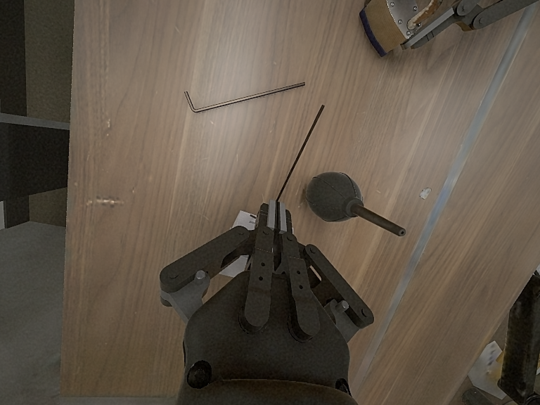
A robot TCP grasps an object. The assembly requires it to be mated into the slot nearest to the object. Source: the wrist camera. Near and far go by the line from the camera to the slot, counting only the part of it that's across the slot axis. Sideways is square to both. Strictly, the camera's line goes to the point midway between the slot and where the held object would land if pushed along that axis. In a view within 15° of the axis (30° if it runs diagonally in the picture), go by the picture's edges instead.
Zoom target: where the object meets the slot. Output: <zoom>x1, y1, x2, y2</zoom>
<zoom>220, 150, 320, 250</zoom>
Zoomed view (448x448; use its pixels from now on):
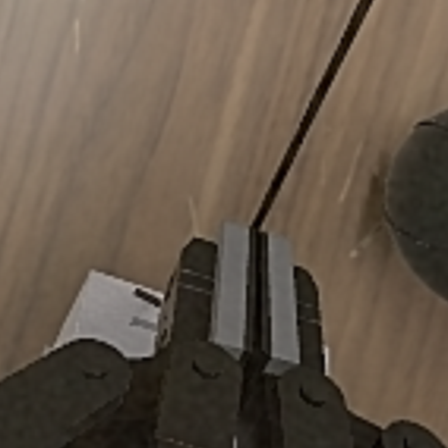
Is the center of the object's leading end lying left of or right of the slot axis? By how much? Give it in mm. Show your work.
Leading end at (169, 313), slot at (171, 332)
Gap along the axis ≈ 5.9 mm
Pushed straight in, it lands at (160, 327)
Its miss has a component of 11.6 px left
Scale that way ≈ 4.32 px/mm
Offset = 11.6 / 4.32 = 2.7 mm
Answer: 2.7 mm left
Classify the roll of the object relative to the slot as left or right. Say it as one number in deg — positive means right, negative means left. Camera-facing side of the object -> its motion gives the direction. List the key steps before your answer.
Across its leading end, its midline runs from (133, 296) to (206, 331)
Matched to the slot, that would run from (130, 303) to (208, 324)
So it's rolled about 15° left
Answer: -15
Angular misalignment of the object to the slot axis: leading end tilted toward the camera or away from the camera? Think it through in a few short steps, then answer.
Leading end at (169, 313)
50 mm back along its center line: (245, 142)
If it were straight, that would be at (262, 164)
The difference has a component of 11.3 px away from the camera
At about 3.18 px/mm, that's 11.3 / 3.18 = 3.6 mm
Its back end leans asin(3.6 / 50) = 4° that way, so its leading end points toward the camera
Answer: toward
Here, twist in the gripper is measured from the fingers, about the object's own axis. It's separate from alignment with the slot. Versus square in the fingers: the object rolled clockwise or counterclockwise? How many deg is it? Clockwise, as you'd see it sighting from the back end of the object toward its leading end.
15° clockwise
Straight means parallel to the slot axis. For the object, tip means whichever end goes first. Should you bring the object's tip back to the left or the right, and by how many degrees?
The left, 6°
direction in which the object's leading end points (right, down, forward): [-0.33, 0.71, 0.62]
